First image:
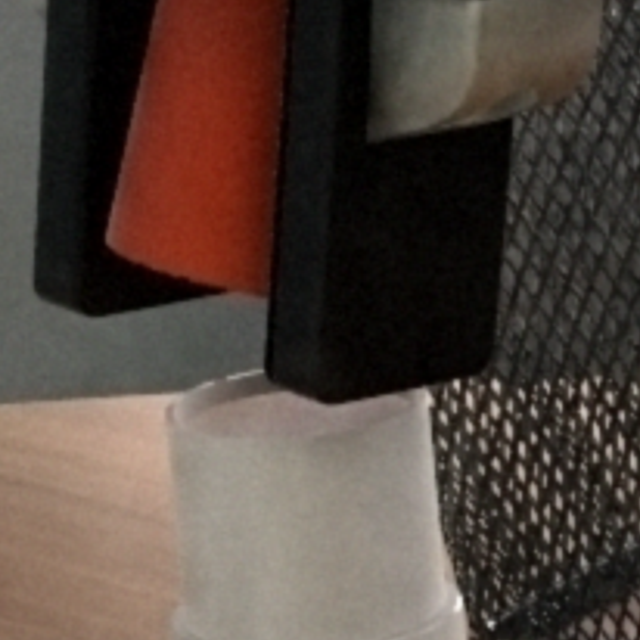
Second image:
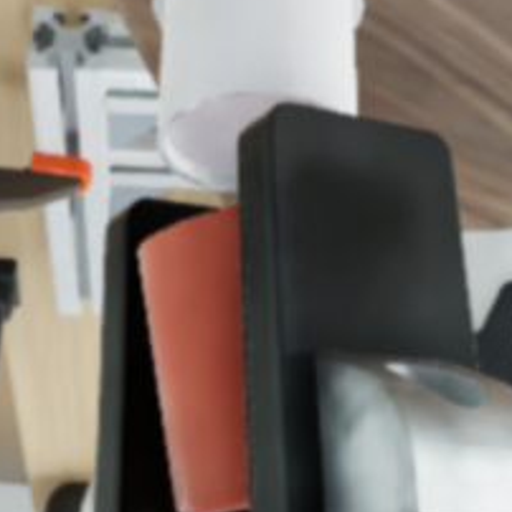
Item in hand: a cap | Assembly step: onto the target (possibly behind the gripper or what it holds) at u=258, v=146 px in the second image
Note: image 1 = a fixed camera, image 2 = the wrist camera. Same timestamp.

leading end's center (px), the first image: [254, 273]
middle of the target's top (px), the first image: [296, 400]
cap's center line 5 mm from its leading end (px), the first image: [266, 218]
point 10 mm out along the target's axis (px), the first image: [285, 290]
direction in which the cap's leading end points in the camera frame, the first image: [-0.19, 0.96, 0.20]
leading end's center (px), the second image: [263, 227]
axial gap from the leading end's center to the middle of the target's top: 11 mm
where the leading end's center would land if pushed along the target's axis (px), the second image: [262, 133]
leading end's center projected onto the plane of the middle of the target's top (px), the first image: [266, 399]
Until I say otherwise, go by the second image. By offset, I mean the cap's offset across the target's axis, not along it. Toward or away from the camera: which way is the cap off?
Toward the camera
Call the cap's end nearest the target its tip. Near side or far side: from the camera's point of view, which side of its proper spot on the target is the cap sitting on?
Near side
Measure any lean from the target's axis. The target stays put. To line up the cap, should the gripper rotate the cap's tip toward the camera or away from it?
Rotate the tip 15° away from the camera.
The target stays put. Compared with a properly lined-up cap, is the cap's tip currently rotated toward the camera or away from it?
The tip is rotated 15° toward the camera.
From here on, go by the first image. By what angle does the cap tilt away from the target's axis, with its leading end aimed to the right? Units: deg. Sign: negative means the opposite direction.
-17
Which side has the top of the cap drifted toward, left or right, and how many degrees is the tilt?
Right, 17°
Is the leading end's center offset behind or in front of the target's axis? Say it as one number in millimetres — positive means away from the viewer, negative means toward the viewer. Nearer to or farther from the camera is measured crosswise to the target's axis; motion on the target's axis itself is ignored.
1
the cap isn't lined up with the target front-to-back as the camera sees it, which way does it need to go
forward, toward the camera
